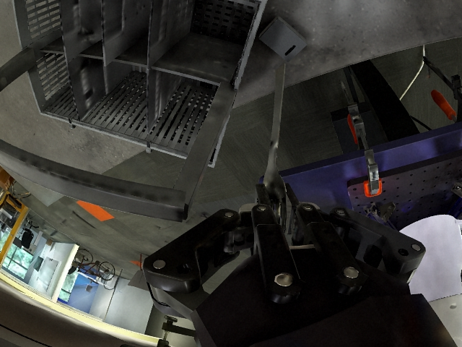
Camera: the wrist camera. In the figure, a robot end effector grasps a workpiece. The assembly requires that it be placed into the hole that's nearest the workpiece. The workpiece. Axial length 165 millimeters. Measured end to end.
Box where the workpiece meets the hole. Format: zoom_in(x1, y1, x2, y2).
zoom_in(220, 10, 320, 110)
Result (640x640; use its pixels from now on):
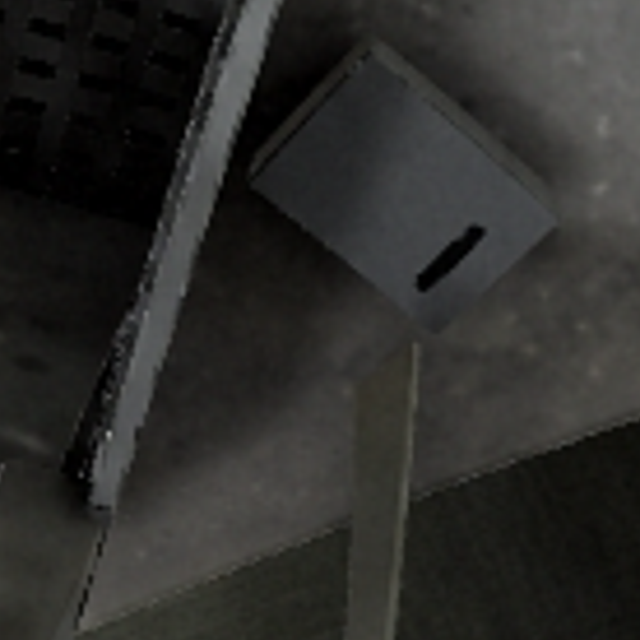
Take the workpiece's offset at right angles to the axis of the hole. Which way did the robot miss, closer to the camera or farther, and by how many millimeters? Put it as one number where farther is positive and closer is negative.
+15 mm
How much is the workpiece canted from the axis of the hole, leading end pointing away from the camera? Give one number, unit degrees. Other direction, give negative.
-18
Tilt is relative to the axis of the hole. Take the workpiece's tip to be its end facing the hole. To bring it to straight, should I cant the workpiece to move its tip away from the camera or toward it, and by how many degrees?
Tip away from the camera, 18°
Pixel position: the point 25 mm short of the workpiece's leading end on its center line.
(386, 476)
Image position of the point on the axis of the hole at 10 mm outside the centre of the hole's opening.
(451, 278)
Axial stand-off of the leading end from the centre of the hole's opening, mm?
11 mm
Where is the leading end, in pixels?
(386, 365)
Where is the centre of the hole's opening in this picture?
(449, 258)
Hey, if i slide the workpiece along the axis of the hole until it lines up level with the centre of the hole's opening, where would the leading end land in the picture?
(387, 340)
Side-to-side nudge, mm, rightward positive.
10 mm
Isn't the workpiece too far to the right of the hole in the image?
No
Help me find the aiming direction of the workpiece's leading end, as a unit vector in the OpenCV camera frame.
[0.14, -0.92, 0.37]
